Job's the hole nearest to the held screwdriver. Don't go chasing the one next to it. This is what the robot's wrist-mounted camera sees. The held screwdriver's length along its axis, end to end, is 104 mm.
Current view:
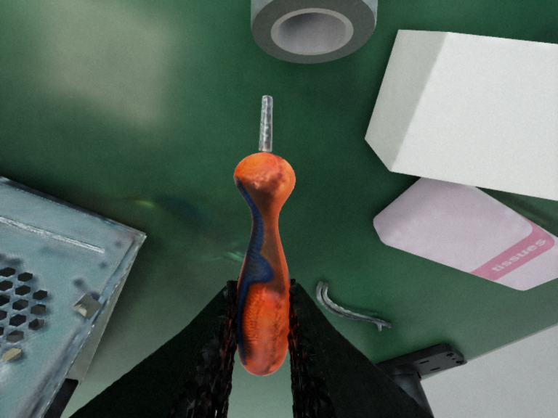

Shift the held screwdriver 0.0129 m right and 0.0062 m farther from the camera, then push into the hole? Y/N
No. Tilt the held screwdriver's back end 10° closer to the camera, pivoting on its leading end. Then make that move, and guide it straight in.
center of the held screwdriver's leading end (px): (267, 95)
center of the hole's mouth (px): (311, 35)
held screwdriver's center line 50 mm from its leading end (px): (264, 248)
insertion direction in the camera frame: [0.02, -0.99, -0.12]
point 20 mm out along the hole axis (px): (309, 102)
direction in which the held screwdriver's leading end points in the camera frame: [0.04, -0.96, -0.29]
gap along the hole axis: 0.0202 m
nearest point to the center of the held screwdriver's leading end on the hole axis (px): (309, 103)
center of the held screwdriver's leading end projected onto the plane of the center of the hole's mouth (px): (268, 22)
